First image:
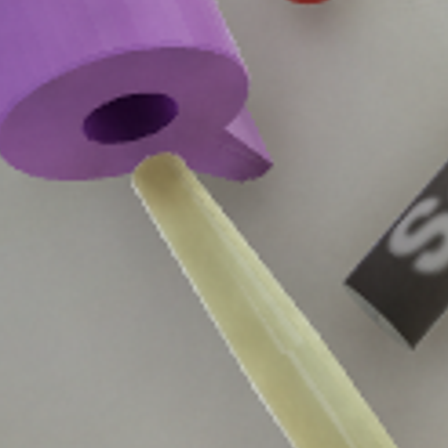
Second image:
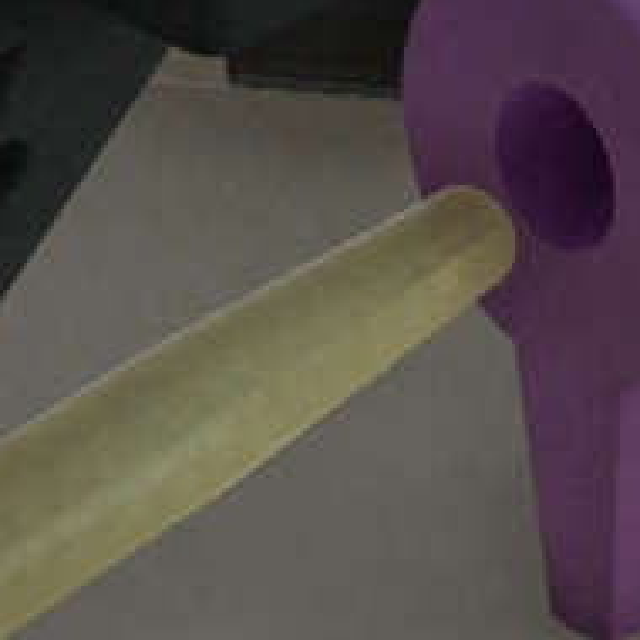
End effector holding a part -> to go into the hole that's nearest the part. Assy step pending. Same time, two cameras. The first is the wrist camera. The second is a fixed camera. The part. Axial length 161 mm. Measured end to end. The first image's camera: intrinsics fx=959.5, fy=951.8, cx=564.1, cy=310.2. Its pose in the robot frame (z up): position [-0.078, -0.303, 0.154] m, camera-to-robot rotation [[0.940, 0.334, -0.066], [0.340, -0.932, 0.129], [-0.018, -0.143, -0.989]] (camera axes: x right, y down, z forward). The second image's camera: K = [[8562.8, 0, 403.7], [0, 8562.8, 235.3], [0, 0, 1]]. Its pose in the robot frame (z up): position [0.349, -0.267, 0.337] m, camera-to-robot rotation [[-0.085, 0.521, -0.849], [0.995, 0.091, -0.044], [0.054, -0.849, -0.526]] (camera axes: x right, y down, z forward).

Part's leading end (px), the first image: (152, 165)
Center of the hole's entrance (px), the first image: (131, 118)
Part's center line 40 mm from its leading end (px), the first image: (325, 408)
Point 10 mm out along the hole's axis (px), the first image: (160, 185)
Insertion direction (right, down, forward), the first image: [-0.44, -0.89, 0.14]
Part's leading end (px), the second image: (483, 227)
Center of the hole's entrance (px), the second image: (555, 168)
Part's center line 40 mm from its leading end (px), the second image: (101, 483)
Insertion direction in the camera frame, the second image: [0.75, -0.31, 0.58]
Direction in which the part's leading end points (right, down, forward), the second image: [0.62, -0.41, 0.66]
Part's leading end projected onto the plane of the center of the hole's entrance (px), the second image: (544, 202)
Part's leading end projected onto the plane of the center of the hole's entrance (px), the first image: (136, 129)
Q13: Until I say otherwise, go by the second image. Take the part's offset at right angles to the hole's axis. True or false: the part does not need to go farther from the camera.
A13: True
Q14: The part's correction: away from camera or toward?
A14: Toward the camera.
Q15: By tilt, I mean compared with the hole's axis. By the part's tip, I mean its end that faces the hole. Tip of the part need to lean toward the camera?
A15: Yes
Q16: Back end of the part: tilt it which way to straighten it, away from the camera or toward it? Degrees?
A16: Away from the camera, 6°
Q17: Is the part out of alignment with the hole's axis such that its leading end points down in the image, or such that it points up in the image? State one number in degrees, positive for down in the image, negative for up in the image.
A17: -8
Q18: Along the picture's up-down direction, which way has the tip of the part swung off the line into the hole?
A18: Upward
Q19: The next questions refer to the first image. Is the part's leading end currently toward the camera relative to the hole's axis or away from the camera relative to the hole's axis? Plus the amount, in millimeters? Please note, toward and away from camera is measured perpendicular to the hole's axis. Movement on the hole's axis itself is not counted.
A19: Away, 3.2 mm
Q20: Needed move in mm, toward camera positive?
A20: 3.2 mm
